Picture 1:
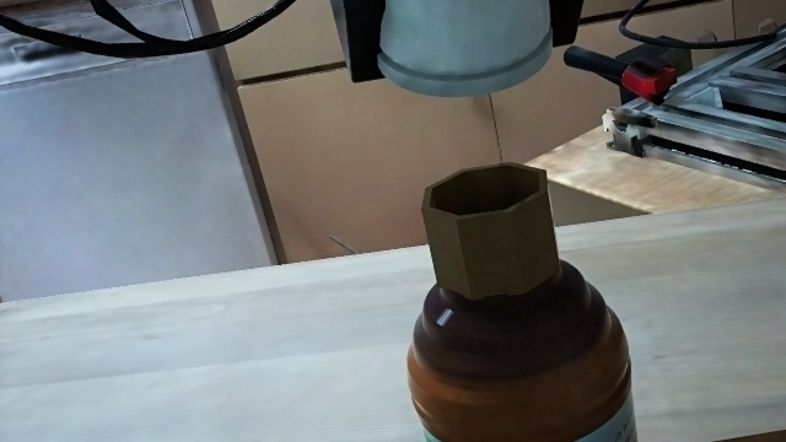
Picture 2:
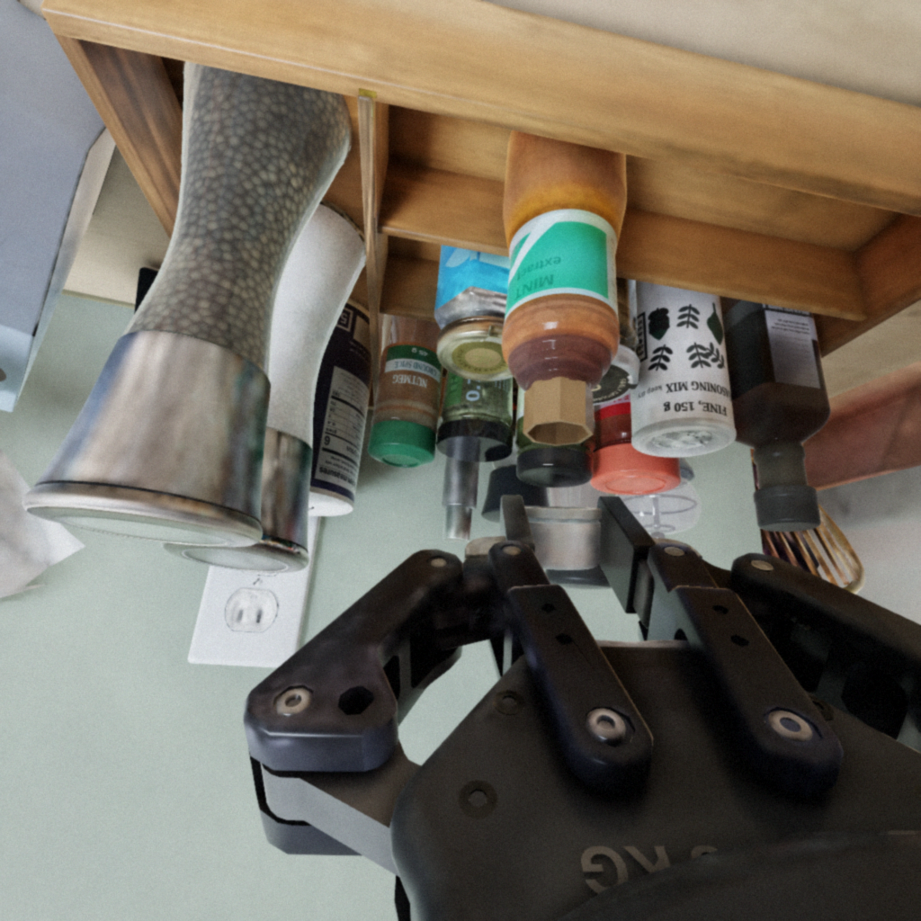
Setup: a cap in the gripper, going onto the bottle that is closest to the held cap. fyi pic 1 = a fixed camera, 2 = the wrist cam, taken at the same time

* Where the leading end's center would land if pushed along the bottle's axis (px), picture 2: [558, 435]
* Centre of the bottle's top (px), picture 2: [557, 434]
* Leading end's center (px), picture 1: [464, 51]
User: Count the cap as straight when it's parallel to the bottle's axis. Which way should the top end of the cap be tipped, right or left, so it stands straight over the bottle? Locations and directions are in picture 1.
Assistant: It should be tipped left.
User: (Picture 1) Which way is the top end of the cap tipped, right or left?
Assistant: It's tipped right.
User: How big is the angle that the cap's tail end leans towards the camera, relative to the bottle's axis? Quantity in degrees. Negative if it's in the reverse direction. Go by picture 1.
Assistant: 14
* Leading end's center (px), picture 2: [557, 507]
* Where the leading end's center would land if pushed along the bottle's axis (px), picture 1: [489, 192]
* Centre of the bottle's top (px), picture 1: [484, 189]
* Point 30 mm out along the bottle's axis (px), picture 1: [455, 31]
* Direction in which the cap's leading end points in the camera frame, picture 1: [0.10, 0.78, 0.62]
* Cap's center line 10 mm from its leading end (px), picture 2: [557, 536]
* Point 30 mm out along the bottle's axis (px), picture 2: [556, 515]
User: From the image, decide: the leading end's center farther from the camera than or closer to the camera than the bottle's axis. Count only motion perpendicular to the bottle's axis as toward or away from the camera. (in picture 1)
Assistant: Closer
